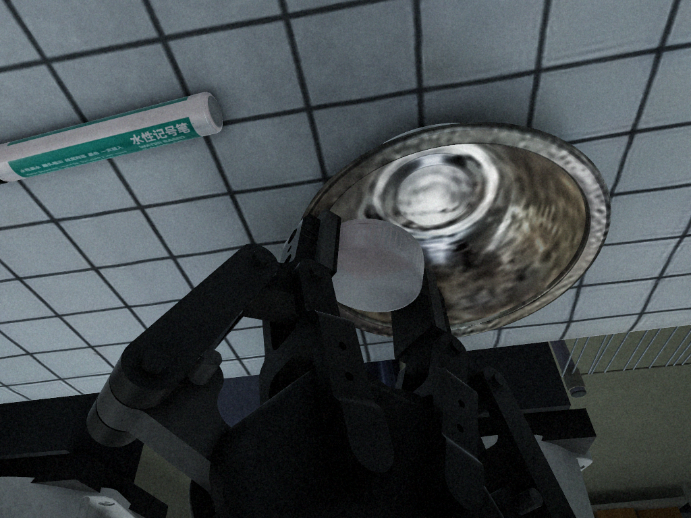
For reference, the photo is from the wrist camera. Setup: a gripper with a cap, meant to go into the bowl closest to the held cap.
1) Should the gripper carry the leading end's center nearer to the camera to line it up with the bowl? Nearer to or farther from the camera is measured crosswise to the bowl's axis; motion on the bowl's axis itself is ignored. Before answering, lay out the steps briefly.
Leading end at (372, 254), bowl at (444, 259)
Gap along the axis ≈ 10.0 mm
Pushed straight in, it lands at (371, 236)
Its miss has a component of 34.1 px nearer to the camera
Scale that way ≈ 1.57 px/mm
Offset = 34.1 / 1.57 = 21.7 mm
=> no
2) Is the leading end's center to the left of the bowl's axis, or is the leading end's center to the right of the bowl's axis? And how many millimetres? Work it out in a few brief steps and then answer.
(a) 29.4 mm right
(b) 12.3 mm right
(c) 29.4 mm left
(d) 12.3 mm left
Leading end at (372, 254), bowl at (444, 259)
Gap along the axis ≈ 10.0 mm
Pushed straight in, it lands at (371, 236)
Its miss has a component of 69.1 px to the left
Scale that way ≈ 2.35 px/mm
Offset = 69.1 / 2.35 = 29.4 mm
=> c
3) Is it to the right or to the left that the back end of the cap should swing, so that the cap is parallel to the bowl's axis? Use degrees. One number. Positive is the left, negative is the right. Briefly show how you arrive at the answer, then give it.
Leading end at (372, 254)
10 mm back along its center line: (369, 273)
If it were straight, that would be at (374, 273)
The difference has a component of 5.4 px to the left
At about 2.56 px/mm, that's 5.4 / 2.56 = 2.1 mm
Its back end leans asin(2.1 / 10) = 12° that way, so its leading end points to the right
=> -12
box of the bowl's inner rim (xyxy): [308, 144, 590, 334]
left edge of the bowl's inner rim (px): (312, 280)
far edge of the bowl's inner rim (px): (450, 333)
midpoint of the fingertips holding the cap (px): (367, 263)
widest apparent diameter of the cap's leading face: 101 px
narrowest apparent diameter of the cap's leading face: 66 px
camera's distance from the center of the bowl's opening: 21.3 cm
